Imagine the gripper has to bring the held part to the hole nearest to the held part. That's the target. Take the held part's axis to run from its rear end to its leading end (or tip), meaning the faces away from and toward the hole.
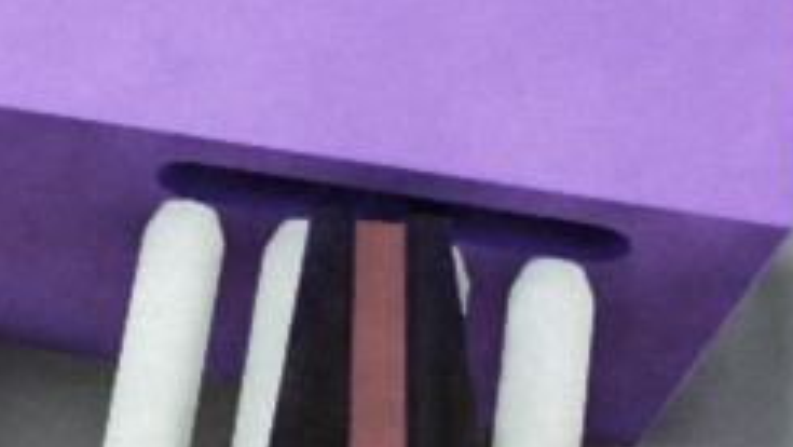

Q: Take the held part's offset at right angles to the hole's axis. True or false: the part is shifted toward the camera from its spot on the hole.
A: False
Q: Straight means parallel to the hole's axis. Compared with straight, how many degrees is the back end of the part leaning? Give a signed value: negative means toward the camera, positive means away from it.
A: +3.2°
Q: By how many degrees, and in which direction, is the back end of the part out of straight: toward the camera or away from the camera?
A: 3.2°, away from the camera
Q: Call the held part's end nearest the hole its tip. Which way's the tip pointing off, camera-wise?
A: Toward the camera.
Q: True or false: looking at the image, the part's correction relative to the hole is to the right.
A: True
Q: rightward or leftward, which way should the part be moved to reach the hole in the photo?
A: rightward
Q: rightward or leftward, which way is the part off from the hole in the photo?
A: leftward
